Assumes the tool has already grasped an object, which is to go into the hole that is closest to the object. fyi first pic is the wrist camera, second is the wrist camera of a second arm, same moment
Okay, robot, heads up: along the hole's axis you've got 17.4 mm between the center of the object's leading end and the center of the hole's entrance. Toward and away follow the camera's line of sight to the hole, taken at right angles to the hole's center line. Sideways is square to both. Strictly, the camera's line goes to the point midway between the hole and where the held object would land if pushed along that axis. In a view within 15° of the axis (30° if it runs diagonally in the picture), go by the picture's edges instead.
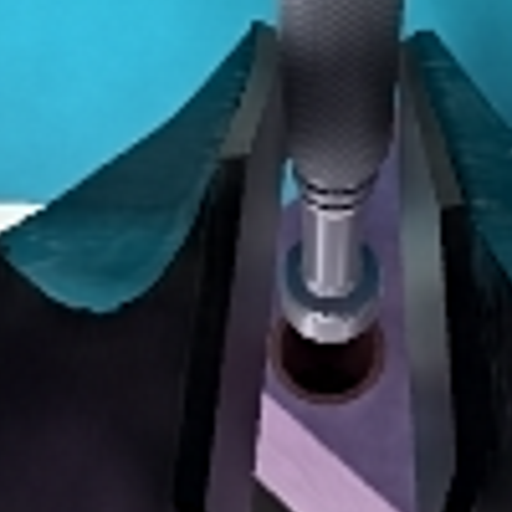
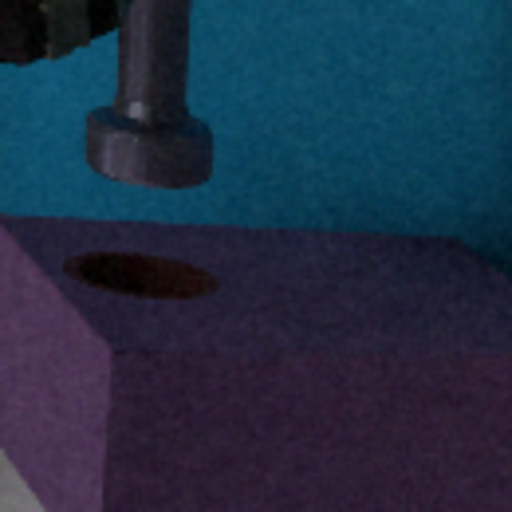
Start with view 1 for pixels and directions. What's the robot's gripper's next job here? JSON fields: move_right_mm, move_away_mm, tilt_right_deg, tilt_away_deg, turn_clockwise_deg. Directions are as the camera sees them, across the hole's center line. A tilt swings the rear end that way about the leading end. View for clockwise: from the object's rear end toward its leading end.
{"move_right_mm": -0.1, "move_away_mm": 0.3, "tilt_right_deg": 1, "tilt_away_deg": 2, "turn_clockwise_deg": 0}
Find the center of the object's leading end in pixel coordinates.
x=330, y=298
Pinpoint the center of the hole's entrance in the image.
x=327, y=348
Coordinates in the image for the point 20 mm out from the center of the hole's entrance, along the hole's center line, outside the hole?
x=331, y=288
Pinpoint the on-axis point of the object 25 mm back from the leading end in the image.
x=333, y=215
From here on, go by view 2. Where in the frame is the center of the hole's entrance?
x=142, y=275
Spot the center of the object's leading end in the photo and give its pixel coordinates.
x=149, y=172
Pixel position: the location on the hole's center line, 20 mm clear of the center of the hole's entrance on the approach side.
x=151, y=155
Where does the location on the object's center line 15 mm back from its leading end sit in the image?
x=152, y=78
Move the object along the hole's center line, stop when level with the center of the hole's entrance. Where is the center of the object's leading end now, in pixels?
x=142, y=275
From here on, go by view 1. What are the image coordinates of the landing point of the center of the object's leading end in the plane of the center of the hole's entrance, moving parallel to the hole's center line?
x=327, y=350
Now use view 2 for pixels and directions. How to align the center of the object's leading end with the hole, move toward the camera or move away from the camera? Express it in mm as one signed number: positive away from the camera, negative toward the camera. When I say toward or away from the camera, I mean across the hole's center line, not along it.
0.2
